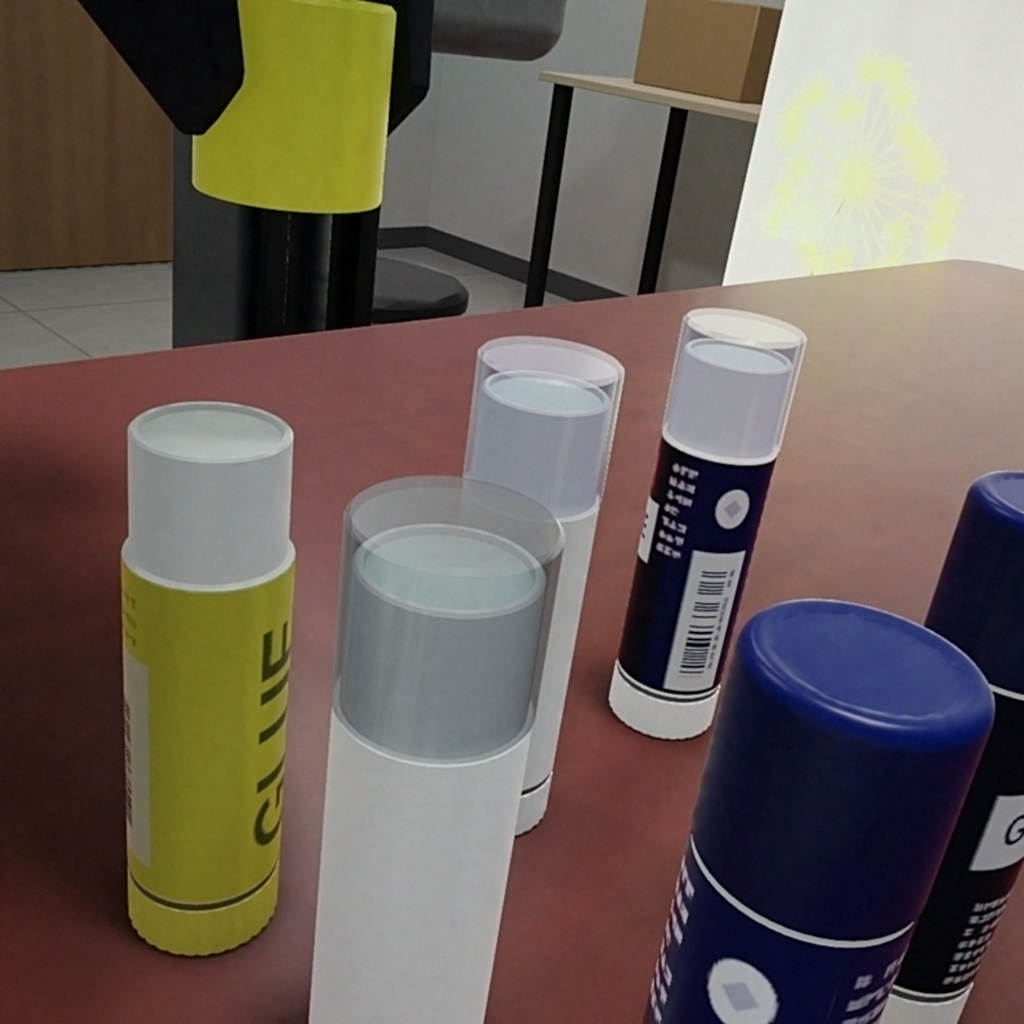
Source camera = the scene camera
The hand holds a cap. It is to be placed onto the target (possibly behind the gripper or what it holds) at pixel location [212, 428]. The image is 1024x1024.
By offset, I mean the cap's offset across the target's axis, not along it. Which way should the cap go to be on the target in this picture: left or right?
left
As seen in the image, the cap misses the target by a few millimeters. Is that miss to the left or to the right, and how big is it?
To the right, 9.3 mm
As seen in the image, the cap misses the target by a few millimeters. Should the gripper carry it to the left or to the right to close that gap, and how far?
To the left, 9.3 mm
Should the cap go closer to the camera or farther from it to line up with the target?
Closer
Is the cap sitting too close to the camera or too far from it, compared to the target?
Too far
